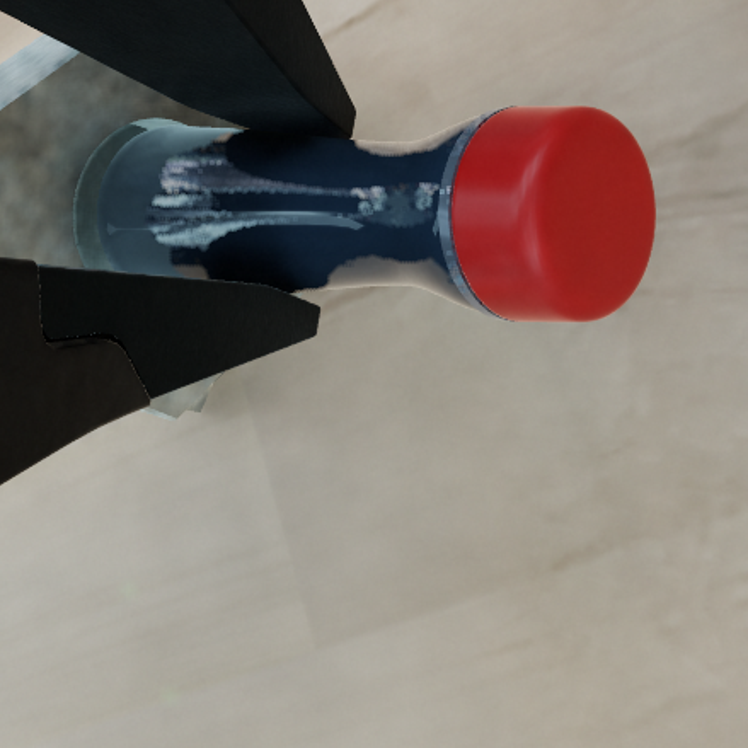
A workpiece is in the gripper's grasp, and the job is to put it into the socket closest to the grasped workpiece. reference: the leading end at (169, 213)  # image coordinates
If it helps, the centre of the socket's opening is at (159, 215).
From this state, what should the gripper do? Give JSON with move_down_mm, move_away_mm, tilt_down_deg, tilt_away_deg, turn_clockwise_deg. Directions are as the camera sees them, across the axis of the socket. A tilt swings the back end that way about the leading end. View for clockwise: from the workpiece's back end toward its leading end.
{"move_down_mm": 0.3, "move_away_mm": 0.0, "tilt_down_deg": 1, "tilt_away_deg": -1, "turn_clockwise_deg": 0}

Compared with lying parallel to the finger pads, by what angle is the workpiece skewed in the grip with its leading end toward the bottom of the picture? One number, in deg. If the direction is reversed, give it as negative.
-0.5
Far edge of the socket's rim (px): (237, 217)
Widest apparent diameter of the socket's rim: 194 px
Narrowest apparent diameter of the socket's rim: 164 px
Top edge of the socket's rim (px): (161, 118)
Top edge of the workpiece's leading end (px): (171, 126)
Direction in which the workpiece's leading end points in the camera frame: [-0.58, 0.01, 0.81]
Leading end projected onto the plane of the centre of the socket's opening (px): (159, 213)
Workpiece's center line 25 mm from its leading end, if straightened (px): (292, 216)
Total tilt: 1.7 degrees
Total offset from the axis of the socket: 0.3 mm
